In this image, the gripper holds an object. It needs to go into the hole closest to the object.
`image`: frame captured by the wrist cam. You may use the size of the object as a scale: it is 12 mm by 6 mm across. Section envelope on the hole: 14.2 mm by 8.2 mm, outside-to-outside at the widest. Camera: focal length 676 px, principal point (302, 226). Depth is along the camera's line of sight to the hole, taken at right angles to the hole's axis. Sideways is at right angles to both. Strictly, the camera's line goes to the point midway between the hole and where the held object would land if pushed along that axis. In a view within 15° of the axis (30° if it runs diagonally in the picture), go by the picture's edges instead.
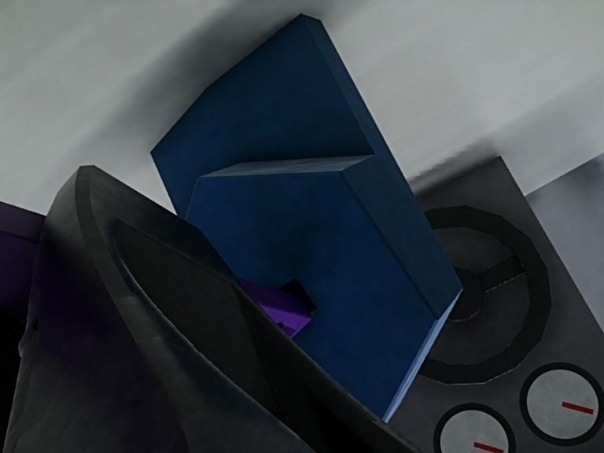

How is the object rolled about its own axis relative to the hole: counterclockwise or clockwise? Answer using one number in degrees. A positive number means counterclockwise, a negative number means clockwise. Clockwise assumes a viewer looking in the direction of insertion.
15

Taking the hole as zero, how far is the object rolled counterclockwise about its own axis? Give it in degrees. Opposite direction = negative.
15

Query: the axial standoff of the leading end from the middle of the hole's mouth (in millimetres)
4 mm

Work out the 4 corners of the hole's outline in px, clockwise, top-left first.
(247, 308), (296, 277), (319, 313), (269, 342)

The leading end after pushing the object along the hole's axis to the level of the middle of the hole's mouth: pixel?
(292, 320)

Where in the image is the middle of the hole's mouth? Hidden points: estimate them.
(282, 310)

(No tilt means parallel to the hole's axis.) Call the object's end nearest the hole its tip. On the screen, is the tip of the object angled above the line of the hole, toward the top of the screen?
No

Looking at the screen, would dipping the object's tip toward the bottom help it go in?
No

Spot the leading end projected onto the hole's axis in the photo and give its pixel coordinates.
(273, 317)

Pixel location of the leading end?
(283, 327)

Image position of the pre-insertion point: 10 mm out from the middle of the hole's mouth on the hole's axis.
(257, 330)
